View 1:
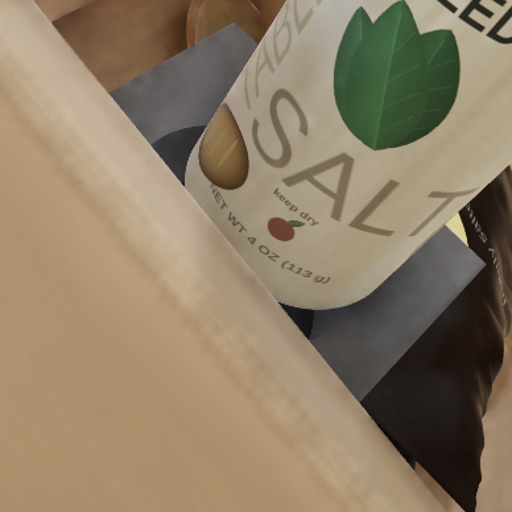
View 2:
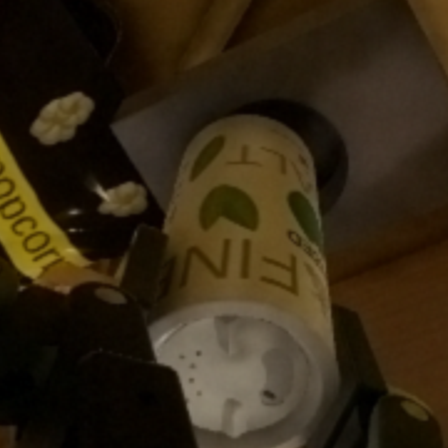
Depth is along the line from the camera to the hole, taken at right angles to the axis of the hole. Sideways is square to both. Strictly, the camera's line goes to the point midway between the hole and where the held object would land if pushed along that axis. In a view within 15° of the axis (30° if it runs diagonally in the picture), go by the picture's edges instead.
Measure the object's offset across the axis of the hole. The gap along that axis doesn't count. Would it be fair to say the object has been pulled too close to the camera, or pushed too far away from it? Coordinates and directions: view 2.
pushed

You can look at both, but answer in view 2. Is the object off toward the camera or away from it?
away

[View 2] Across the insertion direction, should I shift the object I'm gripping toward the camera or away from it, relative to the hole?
I should shift it toward the camera.

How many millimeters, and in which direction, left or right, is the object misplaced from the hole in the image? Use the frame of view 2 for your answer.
8 mm, left

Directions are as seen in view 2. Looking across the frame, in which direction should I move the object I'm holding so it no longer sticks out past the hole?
To the right.
